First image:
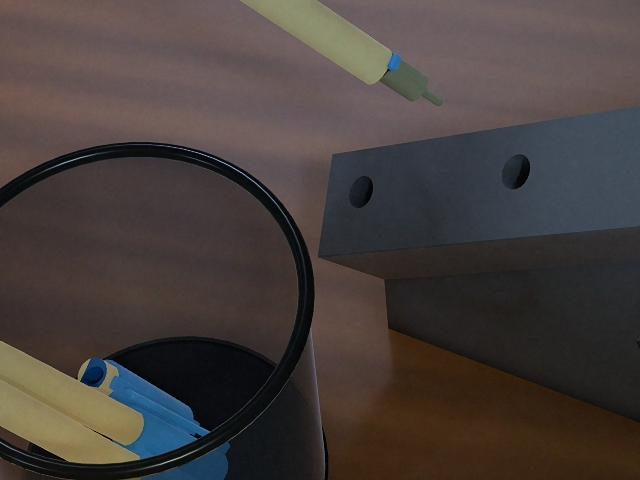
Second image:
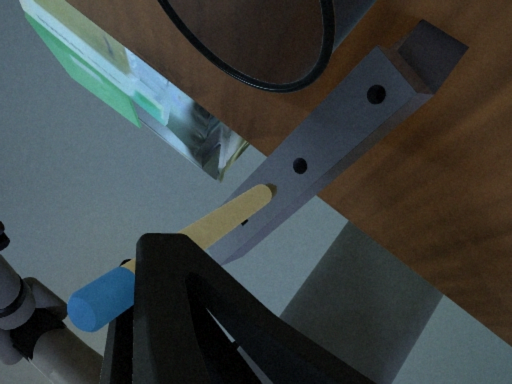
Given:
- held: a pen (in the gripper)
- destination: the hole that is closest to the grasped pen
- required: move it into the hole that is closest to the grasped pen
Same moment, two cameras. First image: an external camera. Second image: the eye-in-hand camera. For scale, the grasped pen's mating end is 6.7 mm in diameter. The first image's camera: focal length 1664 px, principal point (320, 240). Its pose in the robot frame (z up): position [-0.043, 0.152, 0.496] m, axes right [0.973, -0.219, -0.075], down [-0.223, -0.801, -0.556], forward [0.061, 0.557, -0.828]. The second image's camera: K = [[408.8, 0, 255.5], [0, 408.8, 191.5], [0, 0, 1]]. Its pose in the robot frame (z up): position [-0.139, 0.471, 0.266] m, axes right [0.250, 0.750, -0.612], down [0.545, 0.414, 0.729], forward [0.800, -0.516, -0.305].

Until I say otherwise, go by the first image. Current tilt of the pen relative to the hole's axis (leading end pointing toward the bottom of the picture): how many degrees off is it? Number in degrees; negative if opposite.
8.5

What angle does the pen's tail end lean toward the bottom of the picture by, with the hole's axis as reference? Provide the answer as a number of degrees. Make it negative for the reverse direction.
-8.5

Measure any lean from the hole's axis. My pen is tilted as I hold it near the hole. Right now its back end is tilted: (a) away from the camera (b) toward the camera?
a

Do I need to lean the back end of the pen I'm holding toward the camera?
Yes.
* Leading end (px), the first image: (441, 103)
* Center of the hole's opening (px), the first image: (515, 171)
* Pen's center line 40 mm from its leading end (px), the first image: (305, 13)
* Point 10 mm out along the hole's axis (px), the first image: (487, 159)
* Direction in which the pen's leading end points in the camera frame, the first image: [0.76, 0.45, 0.47]
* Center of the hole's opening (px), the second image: (299, 165)
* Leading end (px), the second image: (275, 186)
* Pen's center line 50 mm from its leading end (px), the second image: (225, 220)
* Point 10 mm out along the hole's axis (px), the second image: (289, 168)
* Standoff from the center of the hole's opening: 28 mm
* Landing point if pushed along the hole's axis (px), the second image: (307, 178)
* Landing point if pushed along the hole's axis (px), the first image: (522, 140)

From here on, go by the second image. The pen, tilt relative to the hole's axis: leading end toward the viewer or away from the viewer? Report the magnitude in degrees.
Away, 12.9°

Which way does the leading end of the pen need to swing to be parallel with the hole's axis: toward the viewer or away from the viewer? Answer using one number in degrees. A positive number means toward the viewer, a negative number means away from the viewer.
12.9

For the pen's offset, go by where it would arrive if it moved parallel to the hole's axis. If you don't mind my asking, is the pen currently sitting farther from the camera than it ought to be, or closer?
closer
